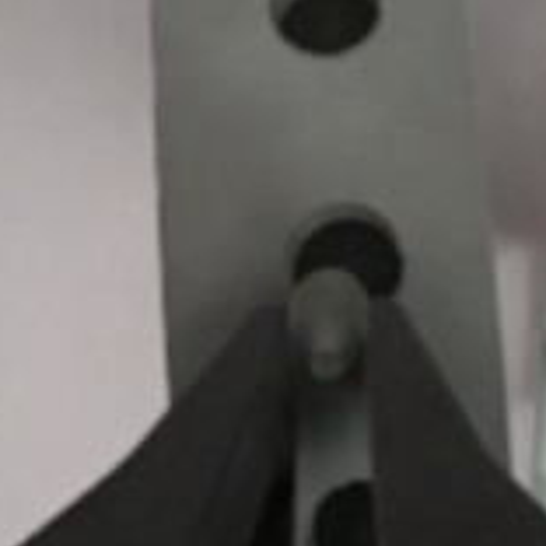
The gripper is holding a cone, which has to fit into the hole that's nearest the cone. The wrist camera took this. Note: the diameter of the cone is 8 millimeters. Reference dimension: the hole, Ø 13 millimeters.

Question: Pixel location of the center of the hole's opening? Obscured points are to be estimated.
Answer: (343, 261)
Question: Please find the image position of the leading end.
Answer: (330, 304)
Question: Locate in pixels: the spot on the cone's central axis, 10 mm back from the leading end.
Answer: (327, 339)
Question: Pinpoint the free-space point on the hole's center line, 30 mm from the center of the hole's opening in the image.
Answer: (323, 207)
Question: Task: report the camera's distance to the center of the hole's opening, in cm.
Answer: 10.9 cm
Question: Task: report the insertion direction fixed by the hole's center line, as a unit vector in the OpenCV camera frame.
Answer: [0.03, 0.13, 0.99]
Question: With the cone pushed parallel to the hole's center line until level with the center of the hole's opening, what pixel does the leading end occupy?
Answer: (331, 306)
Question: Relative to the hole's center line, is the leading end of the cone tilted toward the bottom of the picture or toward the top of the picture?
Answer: up
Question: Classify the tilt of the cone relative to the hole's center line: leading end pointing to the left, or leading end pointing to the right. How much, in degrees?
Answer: 2 deg left
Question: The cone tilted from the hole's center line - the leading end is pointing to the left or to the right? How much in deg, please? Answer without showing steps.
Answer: 2 deg left
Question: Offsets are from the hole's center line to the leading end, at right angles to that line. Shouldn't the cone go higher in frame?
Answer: Yes
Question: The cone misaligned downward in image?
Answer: Yes
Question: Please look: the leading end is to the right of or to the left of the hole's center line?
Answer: left
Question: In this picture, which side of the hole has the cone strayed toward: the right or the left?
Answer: It has strayed toward the left.
